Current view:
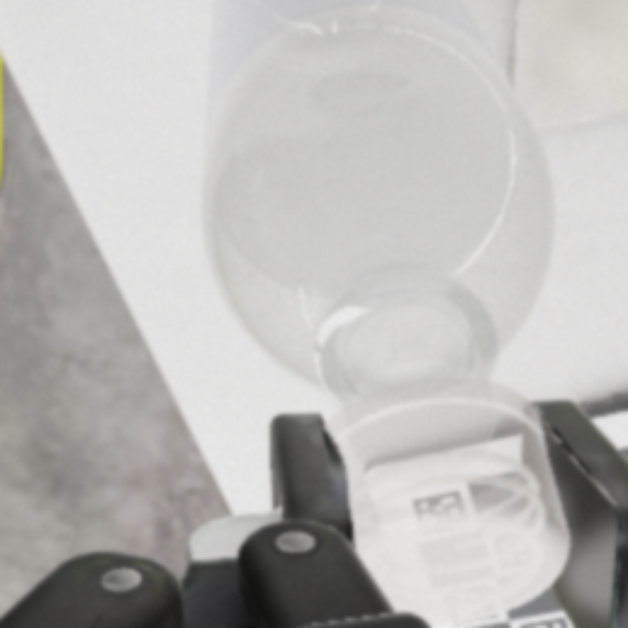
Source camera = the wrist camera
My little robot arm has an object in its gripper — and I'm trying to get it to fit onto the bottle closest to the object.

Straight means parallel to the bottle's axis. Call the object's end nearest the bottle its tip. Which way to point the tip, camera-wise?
Away from the camera.
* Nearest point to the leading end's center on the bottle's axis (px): [440, 506]
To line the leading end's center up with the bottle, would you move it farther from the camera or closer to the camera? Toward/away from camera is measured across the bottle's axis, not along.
Farther
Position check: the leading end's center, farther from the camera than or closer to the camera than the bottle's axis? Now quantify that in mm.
Closer, 10.8 mm
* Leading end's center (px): [426, 446]
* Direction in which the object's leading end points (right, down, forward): [-0.03, -0.75, 0.66]
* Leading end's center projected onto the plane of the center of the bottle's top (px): [394, 304]
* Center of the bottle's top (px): [406, 358]
